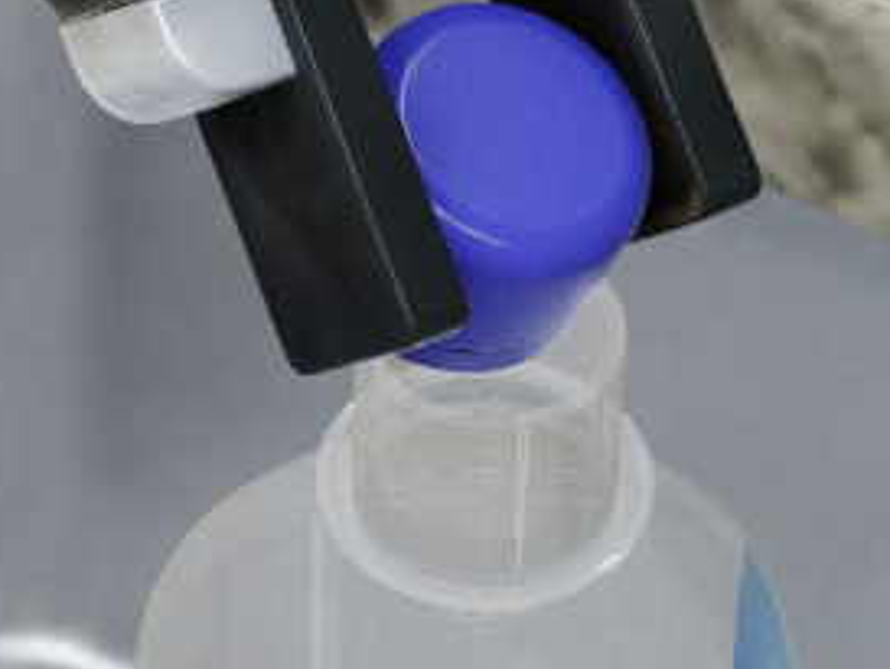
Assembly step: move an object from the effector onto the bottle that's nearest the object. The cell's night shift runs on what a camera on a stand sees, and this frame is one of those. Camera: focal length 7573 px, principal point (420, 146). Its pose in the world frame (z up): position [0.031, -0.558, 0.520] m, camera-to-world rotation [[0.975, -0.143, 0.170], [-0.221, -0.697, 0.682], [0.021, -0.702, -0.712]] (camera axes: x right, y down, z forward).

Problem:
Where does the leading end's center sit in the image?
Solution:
(437, 232)
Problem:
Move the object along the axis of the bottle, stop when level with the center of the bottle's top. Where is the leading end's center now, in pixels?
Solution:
(436, 290)
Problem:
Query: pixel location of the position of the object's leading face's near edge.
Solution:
(421, 368)
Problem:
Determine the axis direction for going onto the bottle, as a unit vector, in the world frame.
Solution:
[0.00, 0.00, -1.00]
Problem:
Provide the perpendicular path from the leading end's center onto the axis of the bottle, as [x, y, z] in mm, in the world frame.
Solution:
[3.9, -5.9, 0.0]
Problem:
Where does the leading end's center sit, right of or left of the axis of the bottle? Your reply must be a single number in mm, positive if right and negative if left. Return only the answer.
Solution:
-5
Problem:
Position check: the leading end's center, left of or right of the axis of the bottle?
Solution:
left
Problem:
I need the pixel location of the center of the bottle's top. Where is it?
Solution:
(490, 329)
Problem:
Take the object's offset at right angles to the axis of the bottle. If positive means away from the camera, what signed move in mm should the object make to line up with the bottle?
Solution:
-5 mm
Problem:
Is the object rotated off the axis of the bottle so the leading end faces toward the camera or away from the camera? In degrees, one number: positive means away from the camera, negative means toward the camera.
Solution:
12
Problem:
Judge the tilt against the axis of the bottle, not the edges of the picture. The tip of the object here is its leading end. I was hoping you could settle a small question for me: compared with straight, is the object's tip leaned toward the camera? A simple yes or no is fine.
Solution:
No
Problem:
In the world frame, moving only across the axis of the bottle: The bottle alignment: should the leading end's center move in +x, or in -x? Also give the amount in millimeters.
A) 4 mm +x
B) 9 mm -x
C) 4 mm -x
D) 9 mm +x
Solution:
A
